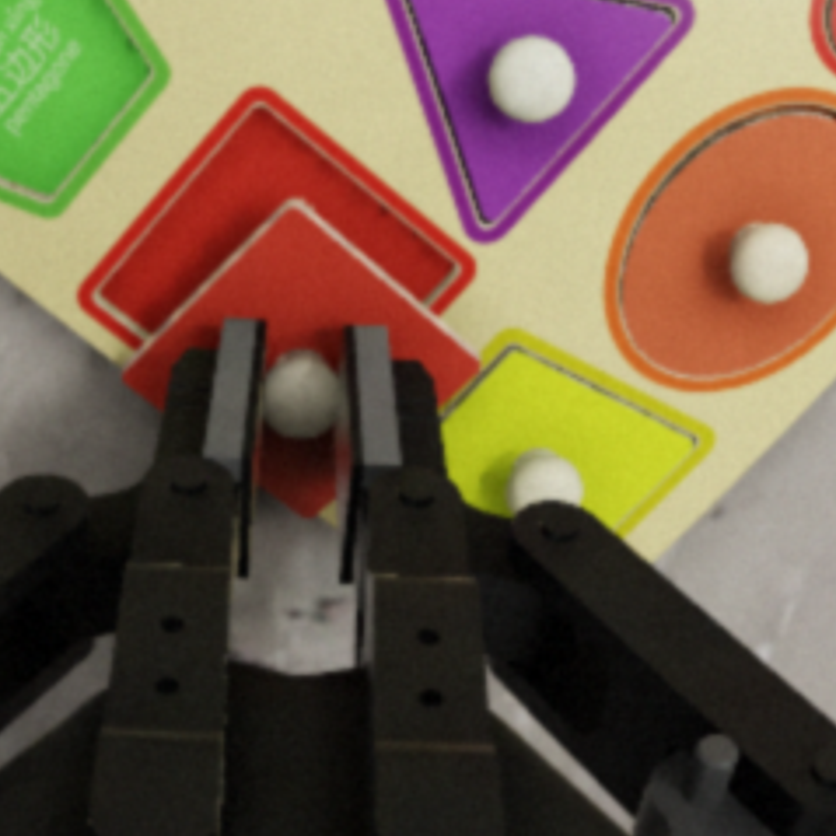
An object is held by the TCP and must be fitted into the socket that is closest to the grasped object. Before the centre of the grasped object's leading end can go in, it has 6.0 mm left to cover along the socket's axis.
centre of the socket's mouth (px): x=275, y=283
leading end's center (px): x=301, y=363
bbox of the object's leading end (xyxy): [119, 193, 484, 511]
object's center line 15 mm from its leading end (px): x=300, y=411
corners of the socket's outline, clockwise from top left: x=258, y=100, x=462, y=268, x=291, y=451, x=91, y=297
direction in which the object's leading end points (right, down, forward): [0.00, -0.39, 0.92]
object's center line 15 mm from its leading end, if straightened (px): x=301, y=401
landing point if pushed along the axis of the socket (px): x=301, y=349

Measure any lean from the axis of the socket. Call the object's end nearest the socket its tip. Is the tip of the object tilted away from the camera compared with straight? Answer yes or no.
no

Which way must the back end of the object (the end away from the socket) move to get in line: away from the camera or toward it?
Toward it

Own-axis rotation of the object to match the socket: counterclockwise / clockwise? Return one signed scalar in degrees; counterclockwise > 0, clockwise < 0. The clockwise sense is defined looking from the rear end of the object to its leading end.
2

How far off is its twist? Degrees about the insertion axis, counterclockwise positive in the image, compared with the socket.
-2

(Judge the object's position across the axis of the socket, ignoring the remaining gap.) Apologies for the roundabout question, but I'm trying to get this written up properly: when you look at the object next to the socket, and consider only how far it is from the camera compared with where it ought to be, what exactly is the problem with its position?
It's too far from the camera

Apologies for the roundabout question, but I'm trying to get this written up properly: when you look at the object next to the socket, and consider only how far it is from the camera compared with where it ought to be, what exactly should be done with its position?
Move it closer to the camera

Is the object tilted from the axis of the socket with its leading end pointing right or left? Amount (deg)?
right, 1 deg
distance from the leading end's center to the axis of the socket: 12.3 mm
